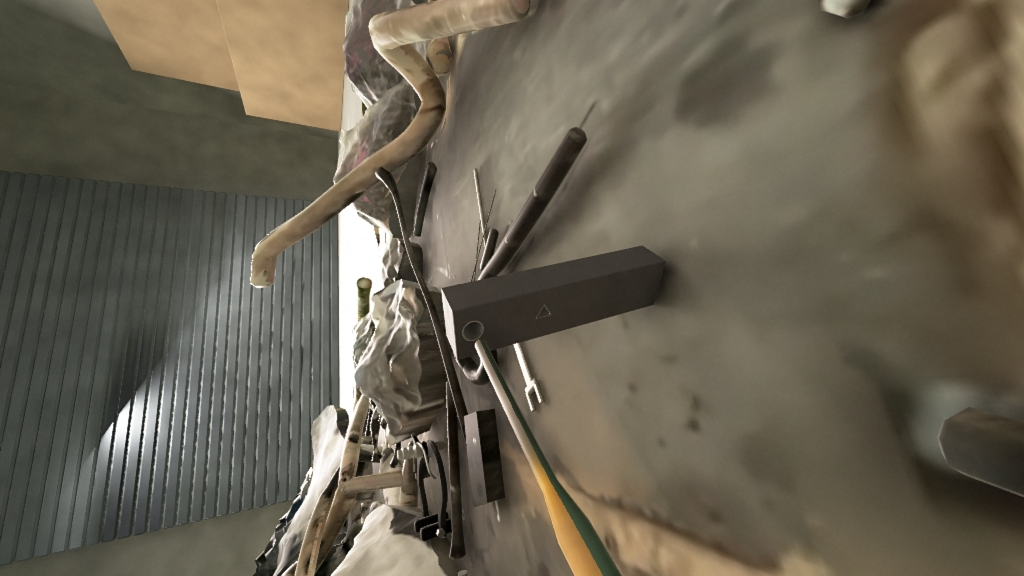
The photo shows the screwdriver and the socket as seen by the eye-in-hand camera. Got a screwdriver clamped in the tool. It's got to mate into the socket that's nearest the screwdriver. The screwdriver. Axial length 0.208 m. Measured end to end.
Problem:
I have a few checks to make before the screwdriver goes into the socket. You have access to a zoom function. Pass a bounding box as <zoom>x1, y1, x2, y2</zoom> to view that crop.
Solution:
<zoom>430, 290, 540, 400</zoom>
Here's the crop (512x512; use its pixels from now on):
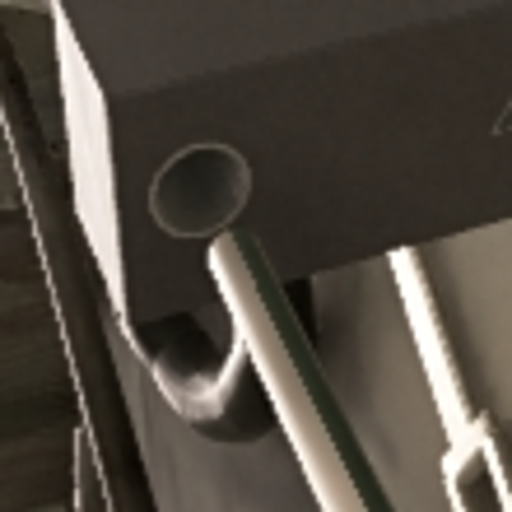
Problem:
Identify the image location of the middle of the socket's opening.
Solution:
[200, 191]
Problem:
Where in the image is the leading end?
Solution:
[231, 248]
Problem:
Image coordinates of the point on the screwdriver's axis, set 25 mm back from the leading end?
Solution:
[359, 493]
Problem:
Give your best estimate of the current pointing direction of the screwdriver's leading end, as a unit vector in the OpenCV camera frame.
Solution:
[-0.40, -0.51, 0.76]
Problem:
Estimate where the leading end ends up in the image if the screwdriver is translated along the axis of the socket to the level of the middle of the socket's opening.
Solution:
[183, 154]
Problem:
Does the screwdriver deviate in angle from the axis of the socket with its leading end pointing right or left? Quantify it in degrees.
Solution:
0°
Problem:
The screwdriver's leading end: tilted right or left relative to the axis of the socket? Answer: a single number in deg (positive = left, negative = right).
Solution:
0
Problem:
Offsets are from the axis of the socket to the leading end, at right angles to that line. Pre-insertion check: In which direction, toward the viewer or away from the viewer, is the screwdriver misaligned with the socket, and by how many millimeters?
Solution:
Toward the viewer, 4.4 mm
